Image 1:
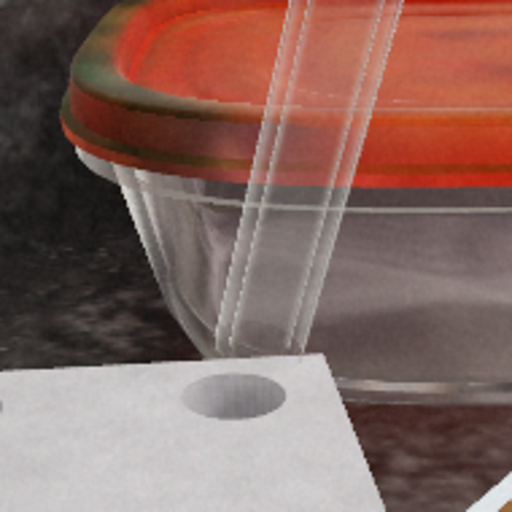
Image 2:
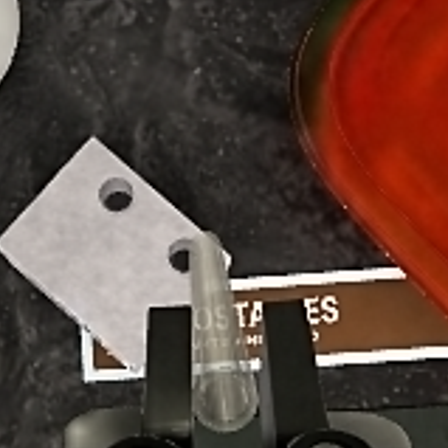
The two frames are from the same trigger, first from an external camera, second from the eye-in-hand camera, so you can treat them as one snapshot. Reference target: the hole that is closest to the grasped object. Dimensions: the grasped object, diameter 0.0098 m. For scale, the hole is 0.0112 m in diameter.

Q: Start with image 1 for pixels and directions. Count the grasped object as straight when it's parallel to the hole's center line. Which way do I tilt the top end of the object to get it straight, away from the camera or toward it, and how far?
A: Away from the camera, 12 degrees

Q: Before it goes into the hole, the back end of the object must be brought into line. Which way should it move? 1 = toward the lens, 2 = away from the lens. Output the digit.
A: 2

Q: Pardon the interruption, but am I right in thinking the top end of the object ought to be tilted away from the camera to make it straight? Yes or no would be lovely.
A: Yes

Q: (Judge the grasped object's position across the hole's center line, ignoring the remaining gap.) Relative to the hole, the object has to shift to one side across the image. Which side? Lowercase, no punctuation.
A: left

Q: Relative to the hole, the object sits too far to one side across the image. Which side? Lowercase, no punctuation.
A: right

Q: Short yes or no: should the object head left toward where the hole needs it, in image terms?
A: Yes

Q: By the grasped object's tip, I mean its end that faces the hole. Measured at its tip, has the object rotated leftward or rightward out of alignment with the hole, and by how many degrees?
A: Leftward, 12°

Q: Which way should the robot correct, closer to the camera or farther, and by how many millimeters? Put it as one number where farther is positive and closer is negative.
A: -6.1 mm

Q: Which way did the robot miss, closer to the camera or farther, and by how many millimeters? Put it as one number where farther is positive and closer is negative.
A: +6.1 mm

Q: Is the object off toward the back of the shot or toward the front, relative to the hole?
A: Toward the back
